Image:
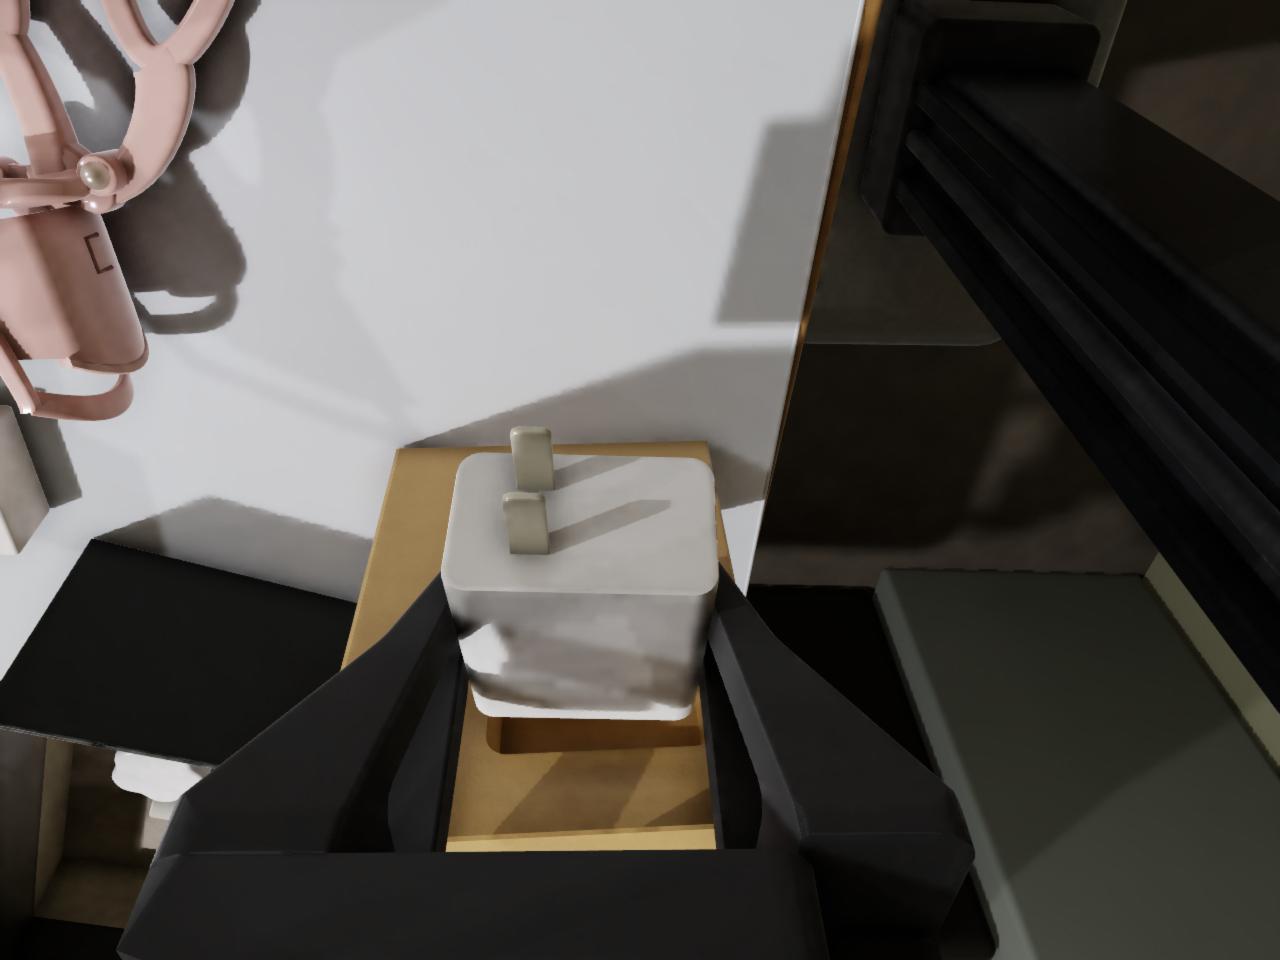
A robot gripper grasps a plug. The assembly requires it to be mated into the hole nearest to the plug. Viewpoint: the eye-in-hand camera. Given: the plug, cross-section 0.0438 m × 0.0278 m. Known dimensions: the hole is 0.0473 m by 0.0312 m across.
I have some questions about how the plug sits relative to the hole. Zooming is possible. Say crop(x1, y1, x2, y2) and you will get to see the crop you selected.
crop(100, 240, 820, 960)
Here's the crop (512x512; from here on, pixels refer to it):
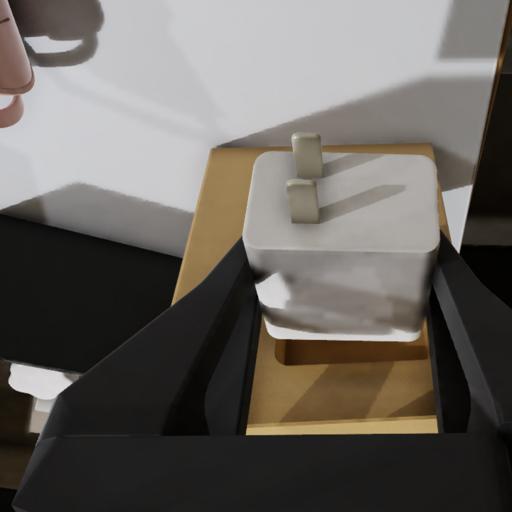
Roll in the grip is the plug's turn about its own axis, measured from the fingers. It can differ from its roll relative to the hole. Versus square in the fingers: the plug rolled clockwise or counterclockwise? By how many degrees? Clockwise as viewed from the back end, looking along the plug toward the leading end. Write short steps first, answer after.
Across its leading end, its midline runs from (270, 294) to (422, 297)
Square in the fingers, that would run from (270, 296) to (421, 295)
So it's rolled about 2° clockwise
Answer: clockwise, 2 degrees
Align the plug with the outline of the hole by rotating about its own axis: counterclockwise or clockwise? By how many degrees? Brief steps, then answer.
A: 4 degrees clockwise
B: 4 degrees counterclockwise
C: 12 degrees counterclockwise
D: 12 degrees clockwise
Across its leading end, its midline runs from (270, 294) to (422, 297)
Matched to the hole, that would run from (270, 298) to (421, 293)
So it's rolled about 4° clockwise
Answer: B
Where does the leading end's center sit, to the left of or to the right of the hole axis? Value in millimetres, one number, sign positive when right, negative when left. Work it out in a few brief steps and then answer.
Leading end at (346, 295), hole at (355, 319)
Gap along the axis ≈ 13.1 mm
Pushed straight in, it lands at (347, 324)
Its miss has a component of 7.6 px left
Scale that way ≈ 3.3 px/mm
Offset = 7.6 / 3.3 = 2.3 mm
Answer: -2.3
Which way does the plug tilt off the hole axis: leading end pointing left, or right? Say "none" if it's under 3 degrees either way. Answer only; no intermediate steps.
none
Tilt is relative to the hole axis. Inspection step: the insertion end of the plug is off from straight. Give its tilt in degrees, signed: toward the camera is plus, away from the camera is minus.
-15°
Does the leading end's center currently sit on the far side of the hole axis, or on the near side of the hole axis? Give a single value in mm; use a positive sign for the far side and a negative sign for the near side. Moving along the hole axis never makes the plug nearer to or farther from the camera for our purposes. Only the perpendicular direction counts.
-2.0
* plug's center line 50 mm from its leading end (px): (343, 196)
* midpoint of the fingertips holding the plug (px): (345, 242)
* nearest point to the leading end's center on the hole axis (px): (354, 290)
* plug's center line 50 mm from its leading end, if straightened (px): (341, 158)
